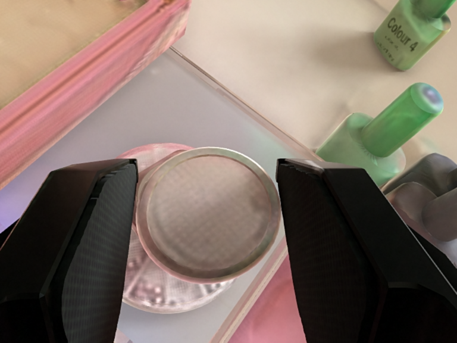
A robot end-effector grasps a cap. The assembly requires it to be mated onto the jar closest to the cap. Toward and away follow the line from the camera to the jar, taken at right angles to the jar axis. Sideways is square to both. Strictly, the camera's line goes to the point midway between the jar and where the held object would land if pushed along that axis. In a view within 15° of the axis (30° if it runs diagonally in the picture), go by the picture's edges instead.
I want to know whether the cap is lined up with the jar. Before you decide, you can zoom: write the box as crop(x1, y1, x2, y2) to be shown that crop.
crop(120, 73, 390, 343)
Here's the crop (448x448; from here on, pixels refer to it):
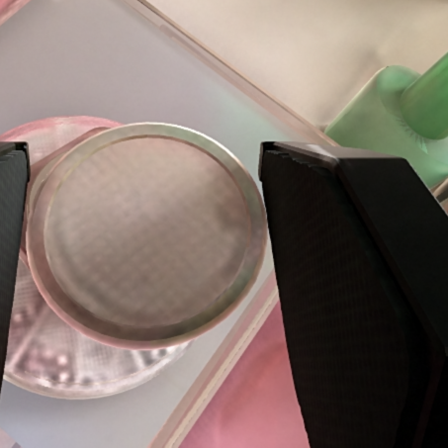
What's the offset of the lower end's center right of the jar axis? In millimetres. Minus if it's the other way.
9.4
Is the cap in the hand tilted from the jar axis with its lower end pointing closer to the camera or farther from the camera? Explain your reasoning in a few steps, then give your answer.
If it were straight, the cap would be seen about 23° from end-on
It's seen about 14° from end-on
Its top leans 23 - 14 = 9° closer to the camera, so its lower end points farther from the camera
=> Farther
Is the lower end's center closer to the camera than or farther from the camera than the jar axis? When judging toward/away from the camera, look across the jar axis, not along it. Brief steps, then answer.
Lower end at (147, 239), jar at (99, 203)
Gap along the axis ≈ 30.5 mm
Pushed straight on, it lands at (111, 295)
Its miss has a component of 78.1 px closer to the camera
Scale that way ≈ 5.24 px/mm
Offset = 78.1 / 5.24 = 14.9 mm
=> Closer
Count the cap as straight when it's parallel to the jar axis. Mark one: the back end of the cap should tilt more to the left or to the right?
right
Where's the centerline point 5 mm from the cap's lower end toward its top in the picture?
(149, 230)
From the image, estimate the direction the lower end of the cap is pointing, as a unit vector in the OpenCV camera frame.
[-0.07, 0.34, 0.94]
